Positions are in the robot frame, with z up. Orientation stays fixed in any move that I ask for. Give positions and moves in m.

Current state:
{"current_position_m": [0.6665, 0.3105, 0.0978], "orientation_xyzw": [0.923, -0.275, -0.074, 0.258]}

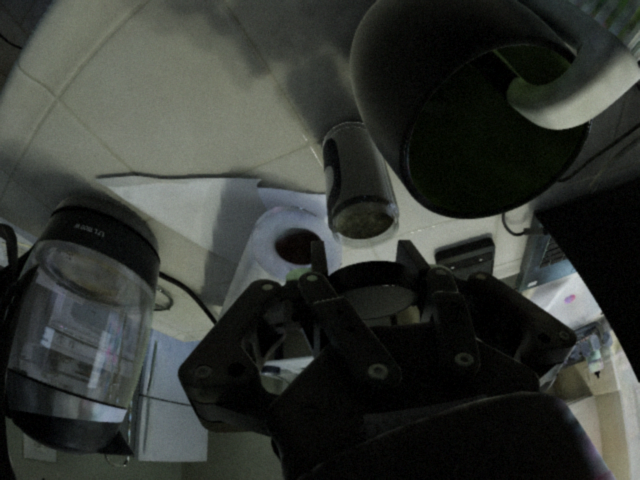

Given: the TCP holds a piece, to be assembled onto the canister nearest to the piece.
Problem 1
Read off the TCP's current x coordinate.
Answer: 0.6665

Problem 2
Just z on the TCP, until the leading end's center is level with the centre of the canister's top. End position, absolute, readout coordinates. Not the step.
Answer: [0.6665, 0.3105, 0.0547]

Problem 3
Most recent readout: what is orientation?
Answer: [0.923, -0.275, -0.074, 0.258]
